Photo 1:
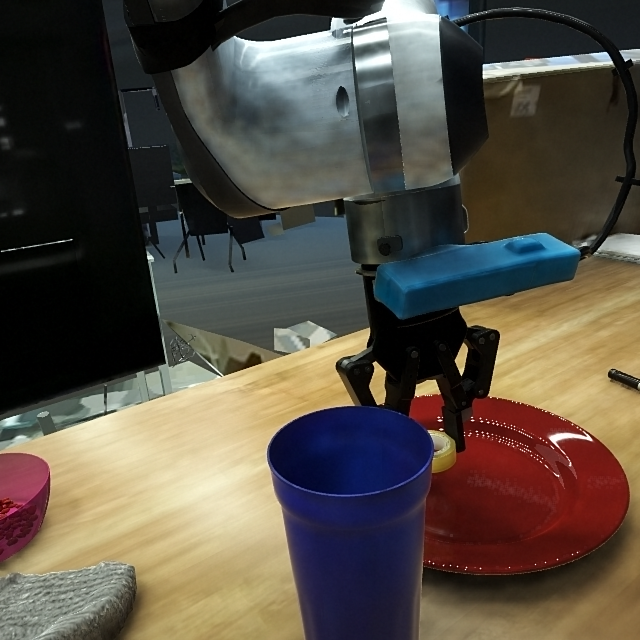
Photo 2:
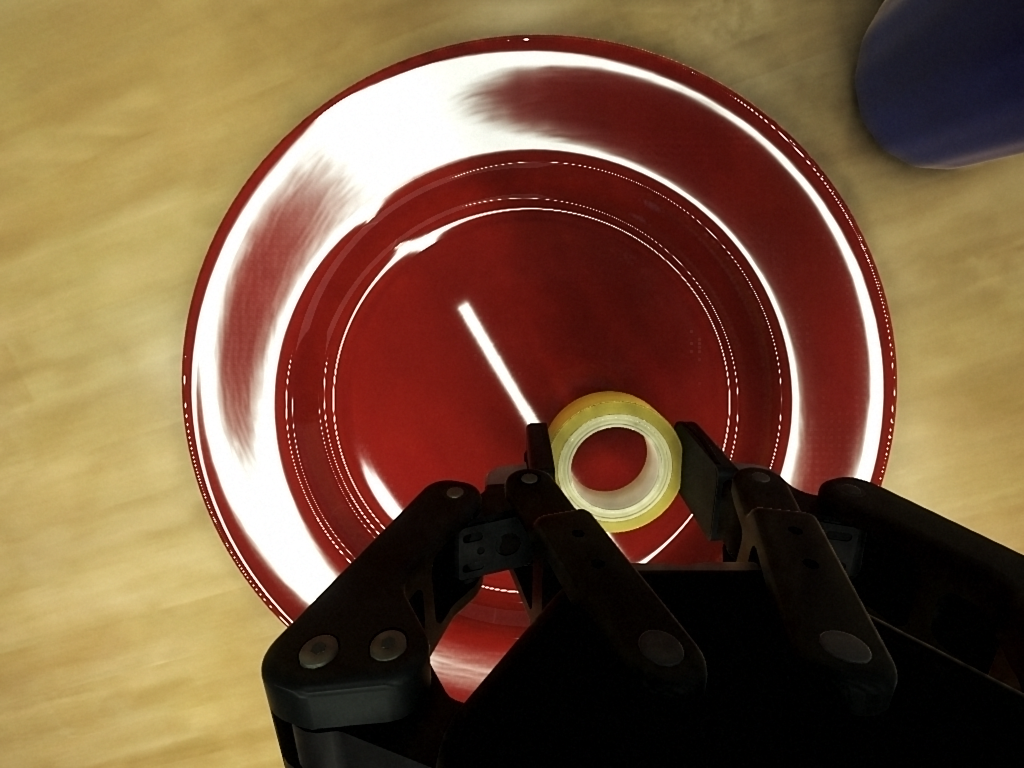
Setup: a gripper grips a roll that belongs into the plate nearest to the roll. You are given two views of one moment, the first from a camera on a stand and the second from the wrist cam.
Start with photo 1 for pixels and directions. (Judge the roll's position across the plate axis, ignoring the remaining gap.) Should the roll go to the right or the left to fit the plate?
It should go to the right.

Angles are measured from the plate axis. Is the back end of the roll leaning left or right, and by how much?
Left, 3°

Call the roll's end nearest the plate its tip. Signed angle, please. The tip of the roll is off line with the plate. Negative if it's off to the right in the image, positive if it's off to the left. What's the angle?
-3°

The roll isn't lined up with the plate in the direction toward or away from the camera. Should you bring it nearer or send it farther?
Farther
